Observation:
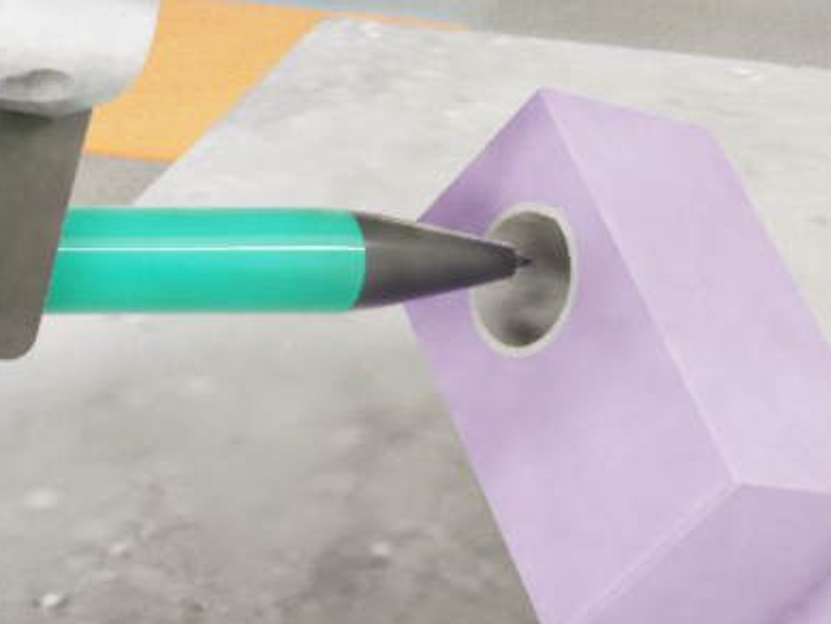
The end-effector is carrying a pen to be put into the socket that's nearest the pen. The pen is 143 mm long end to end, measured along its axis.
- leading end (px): [528, 261]
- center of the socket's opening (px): [523, 277]
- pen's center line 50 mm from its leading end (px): [106, 260]
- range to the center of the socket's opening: 28.1 cm
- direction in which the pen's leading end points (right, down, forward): [0.80, 0.04, 0.60]
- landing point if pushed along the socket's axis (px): [539, 263]

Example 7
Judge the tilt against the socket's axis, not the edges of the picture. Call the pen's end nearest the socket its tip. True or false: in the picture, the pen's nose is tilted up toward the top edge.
True

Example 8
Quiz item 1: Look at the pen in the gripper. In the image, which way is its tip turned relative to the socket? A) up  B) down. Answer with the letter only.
A

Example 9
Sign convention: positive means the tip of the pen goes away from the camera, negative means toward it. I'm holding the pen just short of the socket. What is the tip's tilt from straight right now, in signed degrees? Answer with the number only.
-7

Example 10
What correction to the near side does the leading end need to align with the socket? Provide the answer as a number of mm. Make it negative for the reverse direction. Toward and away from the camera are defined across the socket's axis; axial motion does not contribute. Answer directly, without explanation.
-2

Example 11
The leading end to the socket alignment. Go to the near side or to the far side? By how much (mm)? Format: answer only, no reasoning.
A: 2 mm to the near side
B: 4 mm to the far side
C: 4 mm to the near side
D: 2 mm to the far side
D
